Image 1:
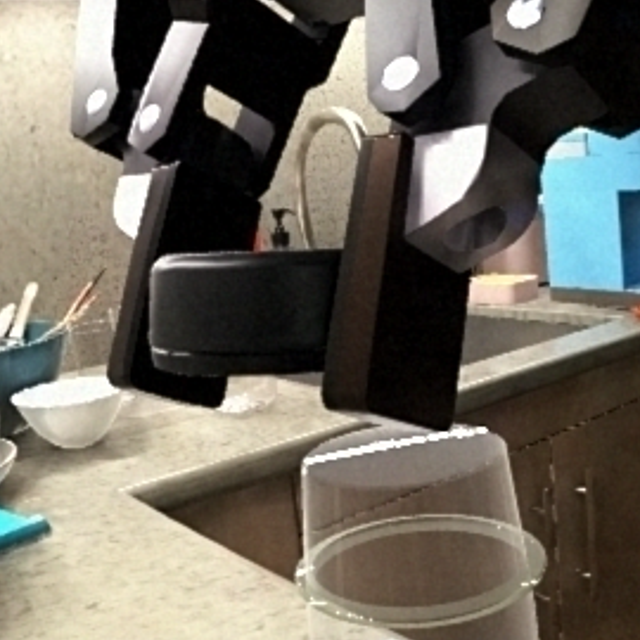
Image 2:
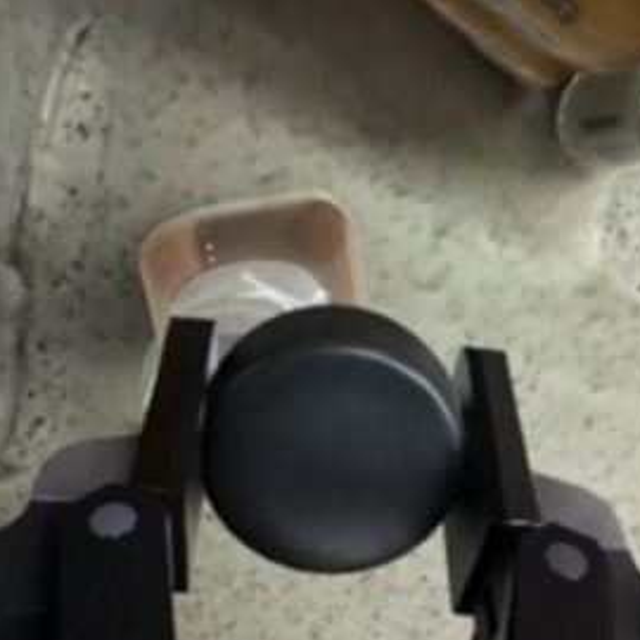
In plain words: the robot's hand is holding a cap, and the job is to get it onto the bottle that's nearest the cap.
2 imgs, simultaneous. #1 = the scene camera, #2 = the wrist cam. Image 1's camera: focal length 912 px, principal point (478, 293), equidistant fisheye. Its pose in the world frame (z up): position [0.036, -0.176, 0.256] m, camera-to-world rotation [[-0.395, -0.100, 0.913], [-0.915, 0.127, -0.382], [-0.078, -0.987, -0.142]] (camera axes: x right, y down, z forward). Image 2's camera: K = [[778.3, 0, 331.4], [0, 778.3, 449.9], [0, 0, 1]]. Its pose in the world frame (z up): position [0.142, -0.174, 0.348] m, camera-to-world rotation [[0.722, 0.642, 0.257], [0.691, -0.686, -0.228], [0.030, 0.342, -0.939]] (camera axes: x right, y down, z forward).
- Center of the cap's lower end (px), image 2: (330, 423)
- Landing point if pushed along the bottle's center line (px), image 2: (327, 397)
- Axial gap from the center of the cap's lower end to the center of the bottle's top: 15 mm

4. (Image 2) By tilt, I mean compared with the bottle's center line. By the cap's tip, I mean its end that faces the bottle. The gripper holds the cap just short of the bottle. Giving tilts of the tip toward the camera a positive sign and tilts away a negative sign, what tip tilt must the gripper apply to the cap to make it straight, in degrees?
-6°

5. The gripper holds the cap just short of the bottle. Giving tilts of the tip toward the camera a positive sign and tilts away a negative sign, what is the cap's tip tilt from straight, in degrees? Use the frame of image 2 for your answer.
+6°
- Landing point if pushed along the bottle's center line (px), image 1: (294, 451)
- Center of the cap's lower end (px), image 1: (282, 358)
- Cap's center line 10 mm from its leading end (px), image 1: (279, 292)

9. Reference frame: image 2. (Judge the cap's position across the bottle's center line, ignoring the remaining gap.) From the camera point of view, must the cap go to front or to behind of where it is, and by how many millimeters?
To behind, 6 mm

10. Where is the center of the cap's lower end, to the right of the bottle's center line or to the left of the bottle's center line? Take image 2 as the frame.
Right
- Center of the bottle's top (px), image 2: (231, 419)
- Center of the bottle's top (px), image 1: (403, 450)
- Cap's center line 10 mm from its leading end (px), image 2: (331, 450)
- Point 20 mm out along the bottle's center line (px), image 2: (219, 459)
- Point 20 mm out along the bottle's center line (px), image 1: (390, 319)
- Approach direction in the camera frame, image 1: [0.08, 0.99, 0.14]
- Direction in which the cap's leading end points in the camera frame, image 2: [-0.03, -0.43, 0.90]
